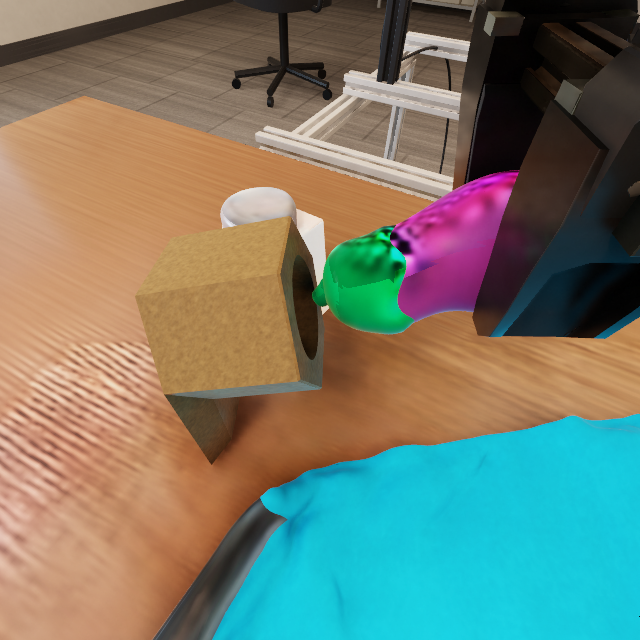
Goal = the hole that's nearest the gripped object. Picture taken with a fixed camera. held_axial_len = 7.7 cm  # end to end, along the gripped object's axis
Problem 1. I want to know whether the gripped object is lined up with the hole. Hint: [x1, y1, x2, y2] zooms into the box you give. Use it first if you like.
[220, 110, 560, 450]
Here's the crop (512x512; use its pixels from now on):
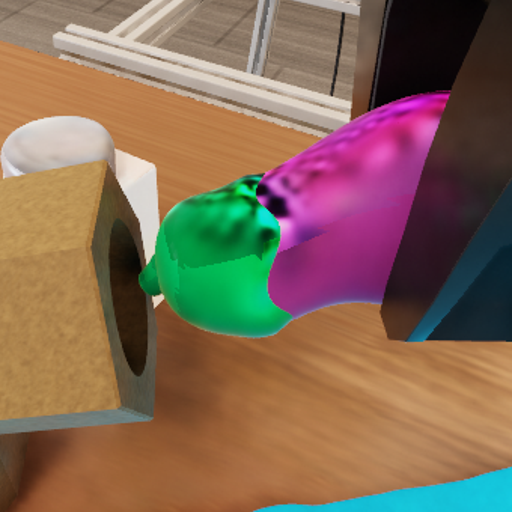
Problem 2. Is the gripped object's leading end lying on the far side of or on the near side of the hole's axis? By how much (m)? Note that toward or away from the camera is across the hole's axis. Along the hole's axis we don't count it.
0.000 m
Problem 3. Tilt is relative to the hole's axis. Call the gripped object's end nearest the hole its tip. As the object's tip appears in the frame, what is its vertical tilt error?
Tip tilted down
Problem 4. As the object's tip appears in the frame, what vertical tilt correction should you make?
Tip tilted up
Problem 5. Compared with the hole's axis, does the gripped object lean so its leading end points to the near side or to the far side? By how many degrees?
0°
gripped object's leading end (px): [140, 283]
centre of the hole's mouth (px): [132, 297]
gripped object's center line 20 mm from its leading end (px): [250, 259]
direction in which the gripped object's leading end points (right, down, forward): [-0.96, 0.20, 0.19]
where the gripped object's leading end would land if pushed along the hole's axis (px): [129, 284]
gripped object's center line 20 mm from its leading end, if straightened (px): [251, 267]
